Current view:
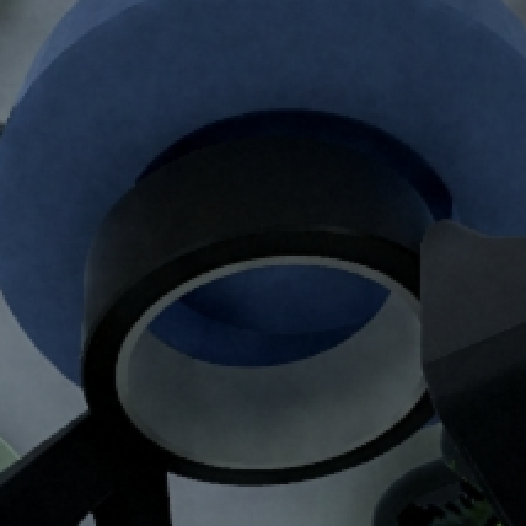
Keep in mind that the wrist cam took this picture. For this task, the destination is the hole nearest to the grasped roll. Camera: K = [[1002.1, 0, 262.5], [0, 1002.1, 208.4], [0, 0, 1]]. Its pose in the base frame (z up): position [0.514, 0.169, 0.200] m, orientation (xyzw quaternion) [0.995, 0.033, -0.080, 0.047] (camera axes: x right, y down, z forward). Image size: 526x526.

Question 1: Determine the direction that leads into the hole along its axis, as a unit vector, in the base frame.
[-0.15, 0.51, -0.85]
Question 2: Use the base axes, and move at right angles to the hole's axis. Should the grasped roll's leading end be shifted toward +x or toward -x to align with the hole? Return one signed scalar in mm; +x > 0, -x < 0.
3.4
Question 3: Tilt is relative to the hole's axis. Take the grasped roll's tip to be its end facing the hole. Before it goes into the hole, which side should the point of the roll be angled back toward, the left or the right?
It should be angled back toward the right.
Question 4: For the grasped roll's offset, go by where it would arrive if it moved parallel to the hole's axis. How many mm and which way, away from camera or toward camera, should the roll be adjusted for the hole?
1.3 mm away from the camera.
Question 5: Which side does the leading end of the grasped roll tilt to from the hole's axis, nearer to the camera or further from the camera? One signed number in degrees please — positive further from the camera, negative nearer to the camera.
-4
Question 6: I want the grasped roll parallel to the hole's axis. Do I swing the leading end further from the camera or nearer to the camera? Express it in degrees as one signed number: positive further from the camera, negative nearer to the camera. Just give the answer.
4
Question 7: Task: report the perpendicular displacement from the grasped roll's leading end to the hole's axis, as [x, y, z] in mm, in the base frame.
[3.4, -0.9, -1.2]
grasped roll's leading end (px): (264, 277)
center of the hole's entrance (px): (288, 257)
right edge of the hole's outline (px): (461, 259)
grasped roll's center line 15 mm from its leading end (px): (275, 356)
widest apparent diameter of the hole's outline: 347 px
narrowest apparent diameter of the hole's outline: 269 px
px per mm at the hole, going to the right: 6.7
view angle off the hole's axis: 39°
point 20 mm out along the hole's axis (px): (288, 352)
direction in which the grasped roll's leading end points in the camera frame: [-0.10, -0.65, 0.76]
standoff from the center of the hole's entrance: 6.1 mm
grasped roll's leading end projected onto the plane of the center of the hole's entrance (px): (264, 250)
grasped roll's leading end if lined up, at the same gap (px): (288, 284)
